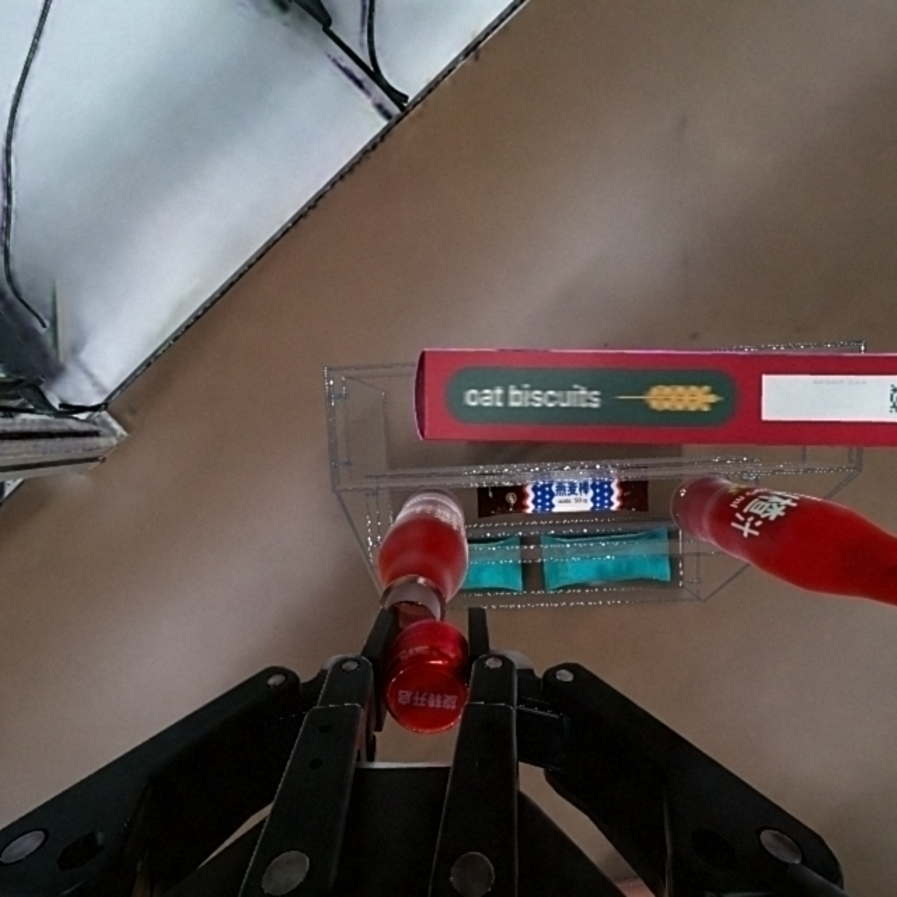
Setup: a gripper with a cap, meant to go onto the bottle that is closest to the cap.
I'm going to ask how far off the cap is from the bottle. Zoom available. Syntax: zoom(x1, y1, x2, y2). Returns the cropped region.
zoom(350, 570, 520, 740)
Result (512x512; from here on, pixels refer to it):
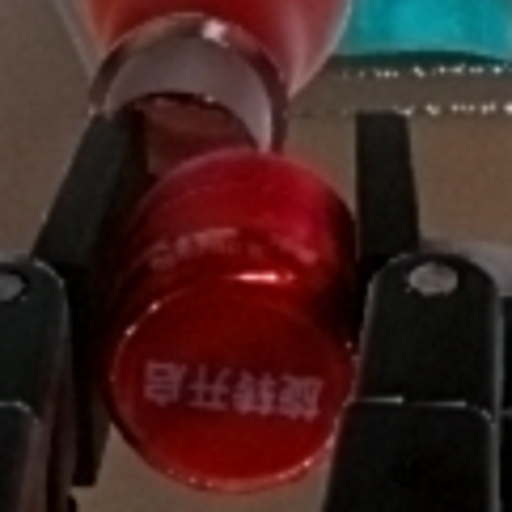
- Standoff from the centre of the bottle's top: 14.6 mm
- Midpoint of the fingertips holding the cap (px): (252, 194)
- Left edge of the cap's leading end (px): (123, 239)
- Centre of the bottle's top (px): (173, 179)
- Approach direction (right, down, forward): [0.02, -0.07, 1.00]
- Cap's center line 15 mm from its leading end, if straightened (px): (234, 344)
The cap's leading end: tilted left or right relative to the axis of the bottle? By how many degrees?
Left, 1°
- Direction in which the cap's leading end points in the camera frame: [0.01, -0.17, 0.99]
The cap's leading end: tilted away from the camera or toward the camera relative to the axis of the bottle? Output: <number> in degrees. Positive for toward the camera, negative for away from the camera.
6
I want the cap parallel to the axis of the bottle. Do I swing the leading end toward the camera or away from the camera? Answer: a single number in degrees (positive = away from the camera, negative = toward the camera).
6
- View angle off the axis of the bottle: 29°
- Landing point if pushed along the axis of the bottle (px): (250, 189)
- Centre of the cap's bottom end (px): (243, 257)
